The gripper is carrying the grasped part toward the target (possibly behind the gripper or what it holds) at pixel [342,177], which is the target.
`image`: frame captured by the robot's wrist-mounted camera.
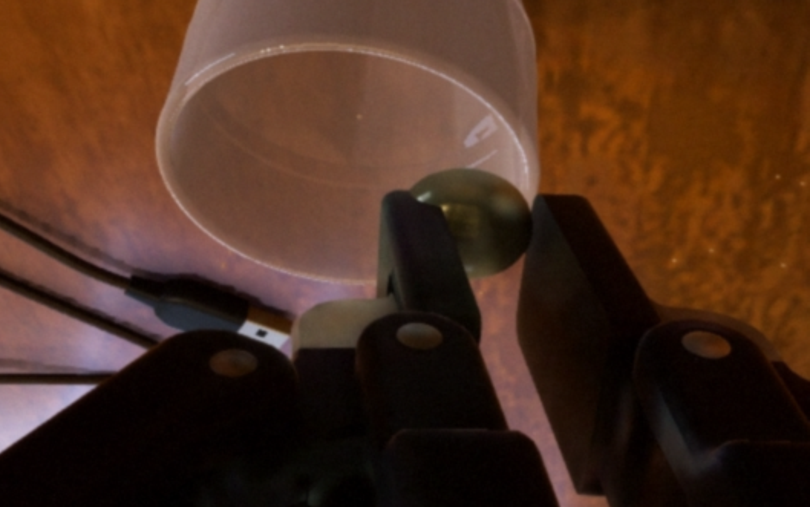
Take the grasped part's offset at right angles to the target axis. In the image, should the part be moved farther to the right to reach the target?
No

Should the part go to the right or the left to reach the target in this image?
The left

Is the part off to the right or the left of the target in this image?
The right

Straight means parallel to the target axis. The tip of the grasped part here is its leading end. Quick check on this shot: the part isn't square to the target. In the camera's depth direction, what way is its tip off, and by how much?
Away from the camera, 6°
